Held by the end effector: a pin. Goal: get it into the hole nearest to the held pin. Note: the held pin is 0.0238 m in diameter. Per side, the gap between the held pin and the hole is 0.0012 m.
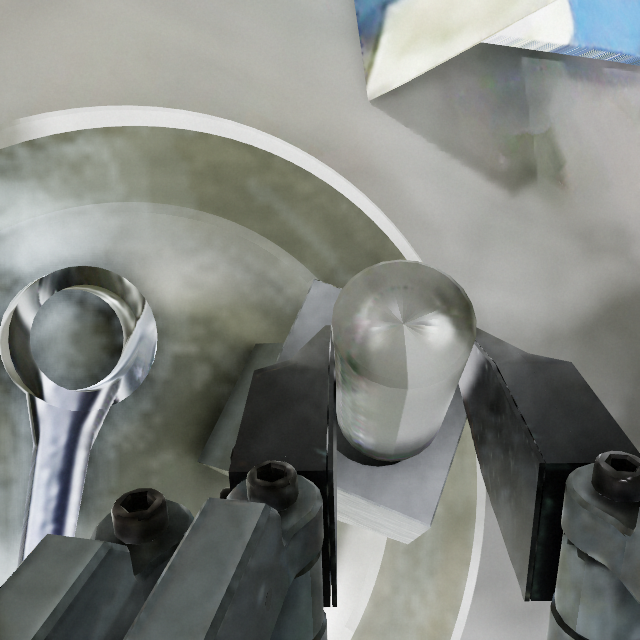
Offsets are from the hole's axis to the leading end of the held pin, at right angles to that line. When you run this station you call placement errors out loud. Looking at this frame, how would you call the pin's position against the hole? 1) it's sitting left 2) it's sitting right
2

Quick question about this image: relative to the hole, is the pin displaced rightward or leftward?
It's displaced rightward.

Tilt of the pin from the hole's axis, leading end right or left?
Right

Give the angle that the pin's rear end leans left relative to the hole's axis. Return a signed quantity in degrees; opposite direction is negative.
3

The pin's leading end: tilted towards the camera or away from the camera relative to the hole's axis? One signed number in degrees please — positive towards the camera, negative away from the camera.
3

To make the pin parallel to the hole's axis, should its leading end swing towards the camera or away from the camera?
Away
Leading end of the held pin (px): (388, 410)
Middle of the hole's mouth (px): (376, 409)
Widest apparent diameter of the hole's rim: 115 px
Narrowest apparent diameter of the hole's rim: 109 px
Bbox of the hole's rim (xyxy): [319, 355, 433, 466]
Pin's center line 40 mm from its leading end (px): (401, 336)
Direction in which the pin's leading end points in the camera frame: [0.04, 0.44, 0.89]
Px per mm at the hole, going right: 4.4
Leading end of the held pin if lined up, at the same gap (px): (376, 406)
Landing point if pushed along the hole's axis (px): (387, 413)
